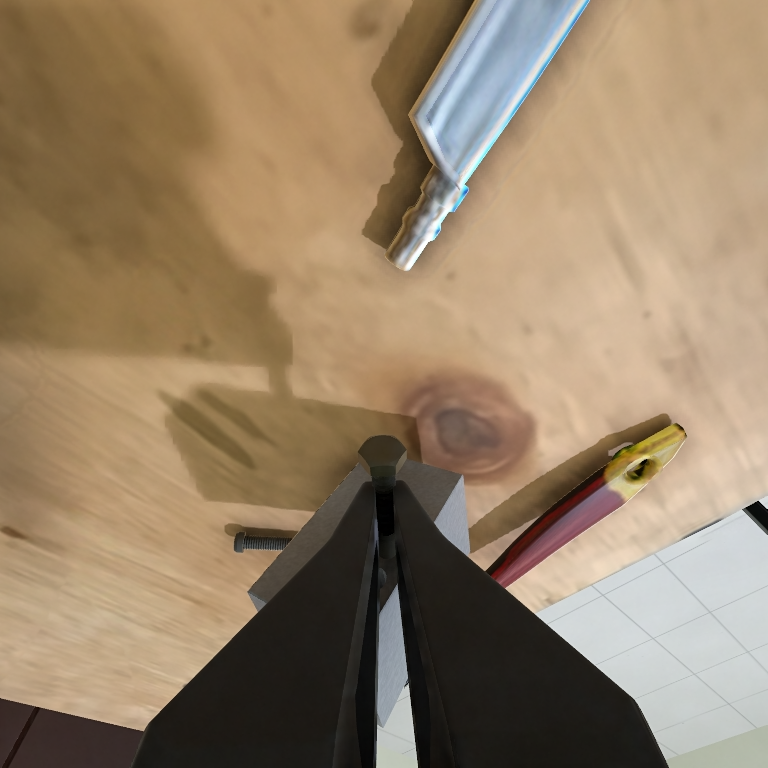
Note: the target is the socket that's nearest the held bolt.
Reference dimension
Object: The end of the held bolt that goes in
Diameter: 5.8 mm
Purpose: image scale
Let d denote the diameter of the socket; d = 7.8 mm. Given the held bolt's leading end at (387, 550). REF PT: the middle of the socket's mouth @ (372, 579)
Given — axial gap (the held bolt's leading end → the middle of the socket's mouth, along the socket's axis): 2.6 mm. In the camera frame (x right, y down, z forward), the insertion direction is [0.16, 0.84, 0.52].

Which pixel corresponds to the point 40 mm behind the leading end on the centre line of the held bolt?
(382, 452)

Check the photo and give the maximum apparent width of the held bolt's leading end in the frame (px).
21 px

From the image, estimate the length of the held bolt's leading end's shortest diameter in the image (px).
18 px

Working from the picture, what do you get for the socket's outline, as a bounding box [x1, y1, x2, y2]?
[358, 566, 386, 592]

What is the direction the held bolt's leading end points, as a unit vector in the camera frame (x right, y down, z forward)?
[0.03, 0.80, 0.60]

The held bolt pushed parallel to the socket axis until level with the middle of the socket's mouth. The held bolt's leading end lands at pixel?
(388, 556)

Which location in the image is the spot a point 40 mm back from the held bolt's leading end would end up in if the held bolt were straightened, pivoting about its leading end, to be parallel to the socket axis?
(361, 443)

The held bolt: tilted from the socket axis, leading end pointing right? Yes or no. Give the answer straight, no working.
no

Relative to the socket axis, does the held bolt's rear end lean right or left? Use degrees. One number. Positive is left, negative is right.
-6

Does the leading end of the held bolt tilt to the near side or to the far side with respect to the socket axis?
far side

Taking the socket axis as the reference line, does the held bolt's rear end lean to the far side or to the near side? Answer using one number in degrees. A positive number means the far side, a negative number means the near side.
-7

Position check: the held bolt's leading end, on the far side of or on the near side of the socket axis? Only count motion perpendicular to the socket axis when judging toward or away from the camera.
far side
